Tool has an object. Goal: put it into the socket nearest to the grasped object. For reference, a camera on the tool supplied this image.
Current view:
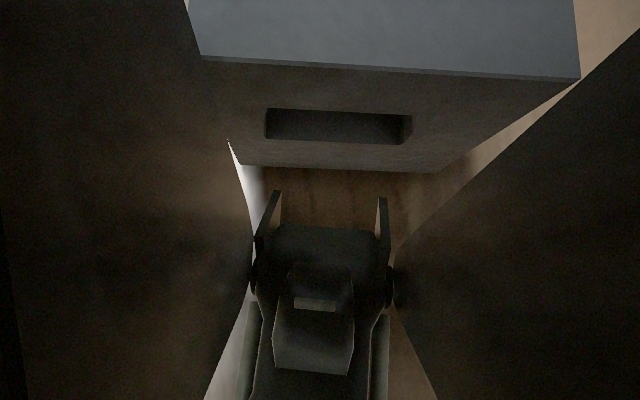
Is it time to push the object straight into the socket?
Not yet. Tilt the object's rear end 4 deg right and 9 deg away from the camera, pivoting on its leading end. Turn it 9 deg clockwise, as seen from its rear end. Shift the object 2.1 mm right and 11.4 mm toward the camera. Then guide it straight in.
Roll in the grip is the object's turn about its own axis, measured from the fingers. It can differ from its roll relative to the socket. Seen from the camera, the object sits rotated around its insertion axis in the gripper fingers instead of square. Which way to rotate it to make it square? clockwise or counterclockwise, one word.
clockwise
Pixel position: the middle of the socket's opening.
(338, 128)
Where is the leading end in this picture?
(329, 193)
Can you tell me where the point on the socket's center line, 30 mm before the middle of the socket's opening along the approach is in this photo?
(336, 250)
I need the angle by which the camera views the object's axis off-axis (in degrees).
70 deg
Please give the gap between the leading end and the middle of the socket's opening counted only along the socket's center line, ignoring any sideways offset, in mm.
14.1 mm
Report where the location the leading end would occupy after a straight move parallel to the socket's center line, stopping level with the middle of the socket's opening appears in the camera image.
(330, 143)
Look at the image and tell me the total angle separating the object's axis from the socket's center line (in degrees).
10 deg
